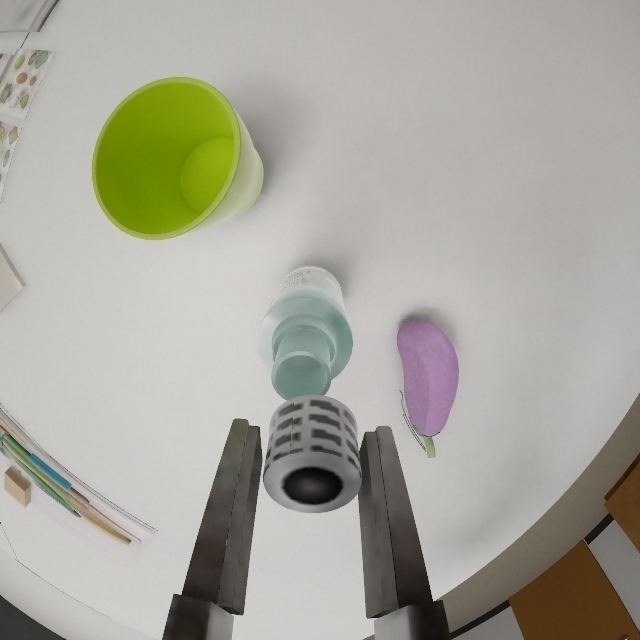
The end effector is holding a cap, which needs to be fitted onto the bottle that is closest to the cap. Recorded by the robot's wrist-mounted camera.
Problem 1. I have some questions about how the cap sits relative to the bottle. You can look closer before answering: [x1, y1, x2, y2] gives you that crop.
[170, 320, 370, 520]
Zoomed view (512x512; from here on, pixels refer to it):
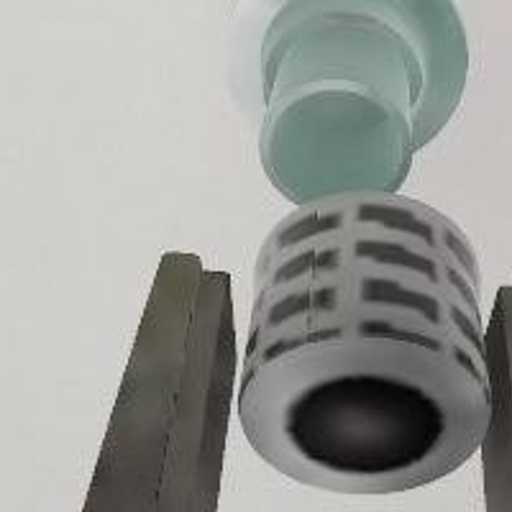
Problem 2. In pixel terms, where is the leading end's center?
[366, 284]
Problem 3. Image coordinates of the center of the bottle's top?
[335, 150]
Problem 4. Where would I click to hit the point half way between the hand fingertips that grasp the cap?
[360, 324]
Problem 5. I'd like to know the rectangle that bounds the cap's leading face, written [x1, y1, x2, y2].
[254, 191, 479, 362]
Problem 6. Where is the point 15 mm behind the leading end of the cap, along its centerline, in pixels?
[365, 371]
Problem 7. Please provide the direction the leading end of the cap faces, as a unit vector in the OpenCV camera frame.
[0.00, -0.34, 0.94]
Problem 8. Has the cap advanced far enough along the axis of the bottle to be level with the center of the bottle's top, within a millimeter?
no
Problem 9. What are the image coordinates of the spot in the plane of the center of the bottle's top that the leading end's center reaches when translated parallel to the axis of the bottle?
[368, 224]
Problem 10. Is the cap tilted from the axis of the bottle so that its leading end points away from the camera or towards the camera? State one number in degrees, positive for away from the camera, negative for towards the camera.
-2
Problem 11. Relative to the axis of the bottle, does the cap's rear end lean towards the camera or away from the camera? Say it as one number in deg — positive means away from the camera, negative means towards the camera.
2
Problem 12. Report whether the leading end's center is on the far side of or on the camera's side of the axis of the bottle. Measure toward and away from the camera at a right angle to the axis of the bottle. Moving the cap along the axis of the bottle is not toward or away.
far side
